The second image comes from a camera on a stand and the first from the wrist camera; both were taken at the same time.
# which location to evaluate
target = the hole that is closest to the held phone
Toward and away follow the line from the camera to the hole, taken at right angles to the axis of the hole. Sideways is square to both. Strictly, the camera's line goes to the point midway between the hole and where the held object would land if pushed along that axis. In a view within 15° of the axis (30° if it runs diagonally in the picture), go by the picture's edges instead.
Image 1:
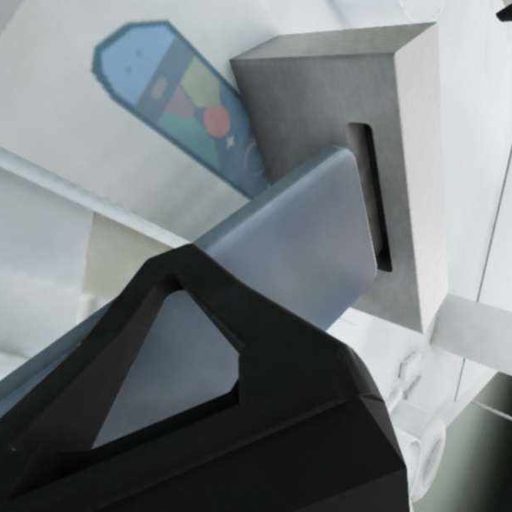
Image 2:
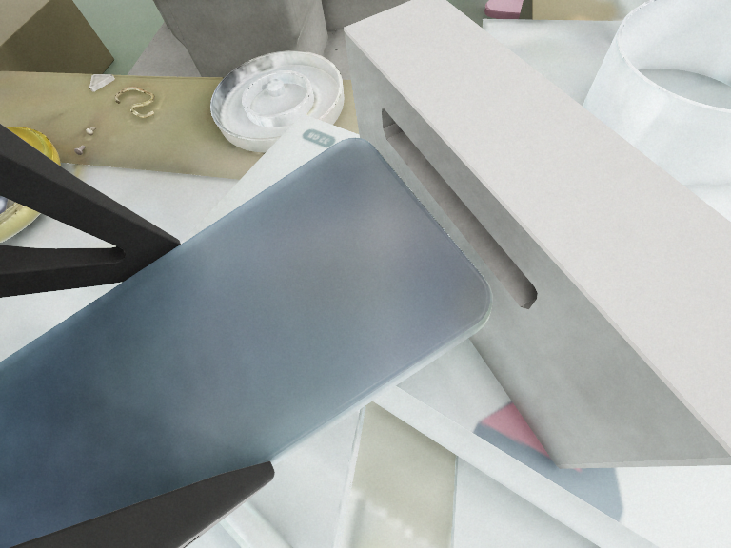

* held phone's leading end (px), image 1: [361, 214]
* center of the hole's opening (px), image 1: [370, 205]
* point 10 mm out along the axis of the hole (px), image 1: [358, 219]
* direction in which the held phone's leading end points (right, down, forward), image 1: [0.68, -0.58, 0.45]
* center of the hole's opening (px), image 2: [445, 197]
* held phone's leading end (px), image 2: [424, 208]
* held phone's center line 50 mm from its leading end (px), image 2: [274, 306]
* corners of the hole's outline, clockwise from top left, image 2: [381, 105], [540, 293], [525, 313], [383, 135]
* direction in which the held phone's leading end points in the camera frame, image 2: [0.84, -0.55, 0.00]
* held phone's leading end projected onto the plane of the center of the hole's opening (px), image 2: [444, 198]
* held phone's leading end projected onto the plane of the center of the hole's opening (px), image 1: [369, 205]
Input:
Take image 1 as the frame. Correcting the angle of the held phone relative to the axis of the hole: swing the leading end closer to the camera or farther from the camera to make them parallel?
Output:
farther
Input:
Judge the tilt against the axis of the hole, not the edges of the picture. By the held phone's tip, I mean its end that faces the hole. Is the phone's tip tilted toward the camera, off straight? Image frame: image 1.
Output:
Yes.
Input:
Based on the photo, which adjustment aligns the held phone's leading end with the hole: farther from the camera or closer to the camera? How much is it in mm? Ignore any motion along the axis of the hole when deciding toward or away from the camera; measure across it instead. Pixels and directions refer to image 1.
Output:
closer, 0.3 mm
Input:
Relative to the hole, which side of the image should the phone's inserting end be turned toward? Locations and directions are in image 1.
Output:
Left
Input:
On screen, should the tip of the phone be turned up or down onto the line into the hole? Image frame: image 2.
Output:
down
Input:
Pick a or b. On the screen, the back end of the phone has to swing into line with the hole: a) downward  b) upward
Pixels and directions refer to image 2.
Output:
b
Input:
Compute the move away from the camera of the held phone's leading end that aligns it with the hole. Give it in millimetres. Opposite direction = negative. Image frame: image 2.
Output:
-0.4
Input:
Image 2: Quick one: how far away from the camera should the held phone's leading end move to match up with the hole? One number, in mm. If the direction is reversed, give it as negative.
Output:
-0.4
